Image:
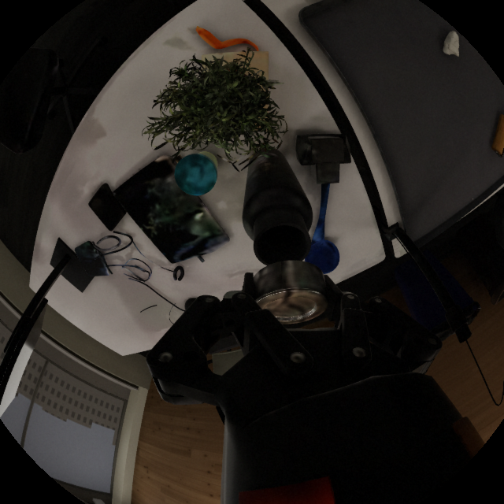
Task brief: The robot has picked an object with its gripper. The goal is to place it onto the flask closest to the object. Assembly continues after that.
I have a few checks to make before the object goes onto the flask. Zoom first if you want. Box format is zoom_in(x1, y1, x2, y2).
zoom_in(220, 200, 370, 350)
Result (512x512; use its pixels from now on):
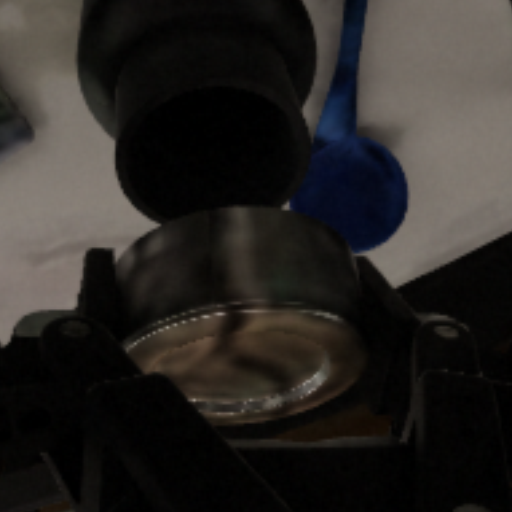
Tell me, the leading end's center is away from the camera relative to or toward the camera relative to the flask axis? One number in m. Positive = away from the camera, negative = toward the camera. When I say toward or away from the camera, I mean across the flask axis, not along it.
0.0144
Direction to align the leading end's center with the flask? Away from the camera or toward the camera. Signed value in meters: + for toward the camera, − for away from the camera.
0.0144
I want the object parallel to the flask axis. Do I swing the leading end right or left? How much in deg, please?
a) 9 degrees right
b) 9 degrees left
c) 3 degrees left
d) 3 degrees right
c
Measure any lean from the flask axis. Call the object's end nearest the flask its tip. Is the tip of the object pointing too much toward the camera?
Yes
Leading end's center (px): [233, 283]
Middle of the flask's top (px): [214, 162]
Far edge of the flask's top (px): [225, 234]
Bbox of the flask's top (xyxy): [114, 76, 312, 235]
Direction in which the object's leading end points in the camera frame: [0.02, -0.74, 0.67]
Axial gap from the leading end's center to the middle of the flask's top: 0.0264 m
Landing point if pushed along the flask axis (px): [221, 206]
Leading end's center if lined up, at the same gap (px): [226, 238]
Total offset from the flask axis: 0.0144 m
